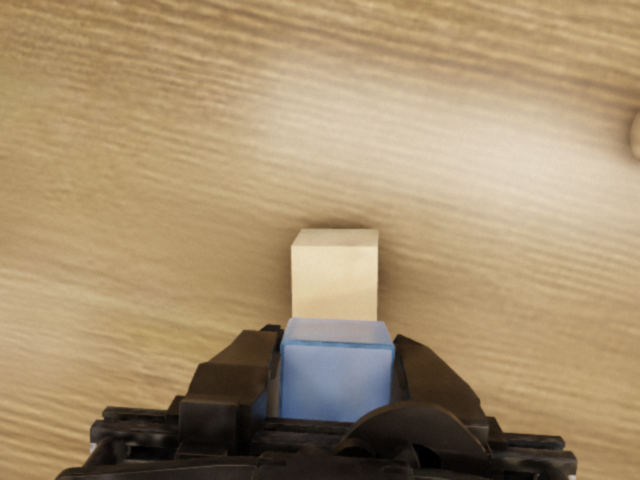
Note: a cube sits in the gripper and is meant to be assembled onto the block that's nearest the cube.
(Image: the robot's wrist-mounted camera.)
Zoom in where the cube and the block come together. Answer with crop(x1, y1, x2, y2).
crop(180, 160, 500, 480)
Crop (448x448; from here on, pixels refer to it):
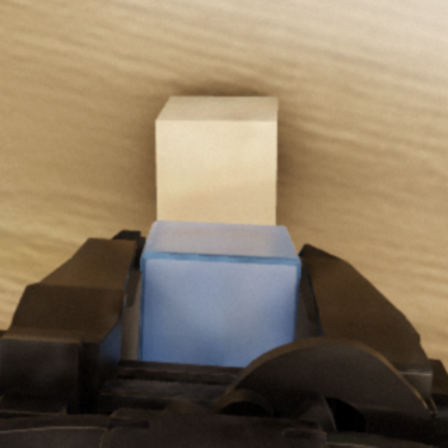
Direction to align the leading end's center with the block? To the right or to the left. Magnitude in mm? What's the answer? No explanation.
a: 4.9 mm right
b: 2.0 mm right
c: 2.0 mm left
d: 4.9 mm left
c
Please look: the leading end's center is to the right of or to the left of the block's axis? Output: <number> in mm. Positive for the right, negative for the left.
2.0
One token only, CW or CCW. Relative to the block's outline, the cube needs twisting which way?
CCW
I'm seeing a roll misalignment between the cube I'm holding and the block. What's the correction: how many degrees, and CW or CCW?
2° CCW
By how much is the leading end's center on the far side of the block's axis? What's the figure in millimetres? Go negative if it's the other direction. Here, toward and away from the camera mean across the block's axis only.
0.2
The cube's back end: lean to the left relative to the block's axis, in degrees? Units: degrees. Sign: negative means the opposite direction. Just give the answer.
-3
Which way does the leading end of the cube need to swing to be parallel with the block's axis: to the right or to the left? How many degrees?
Right, 3°
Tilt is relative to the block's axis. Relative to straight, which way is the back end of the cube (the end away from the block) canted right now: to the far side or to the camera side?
Camera side
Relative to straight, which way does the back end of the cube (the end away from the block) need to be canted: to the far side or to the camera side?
Far side
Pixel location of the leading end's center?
[216, 290]
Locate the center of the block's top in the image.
[216, 240]
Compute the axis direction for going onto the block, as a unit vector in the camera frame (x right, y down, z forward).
[0.09, -0.23, 0.97]
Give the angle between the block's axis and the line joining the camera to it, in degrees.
22°
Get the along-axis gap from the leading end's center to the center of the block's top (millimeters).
27.3 mm
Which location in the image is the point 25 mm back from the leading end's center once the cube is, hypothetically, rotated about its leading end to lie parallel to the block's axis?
[206, 347]
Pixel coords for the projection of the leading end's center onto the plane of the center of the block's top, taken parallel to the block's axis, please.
[224, 242]
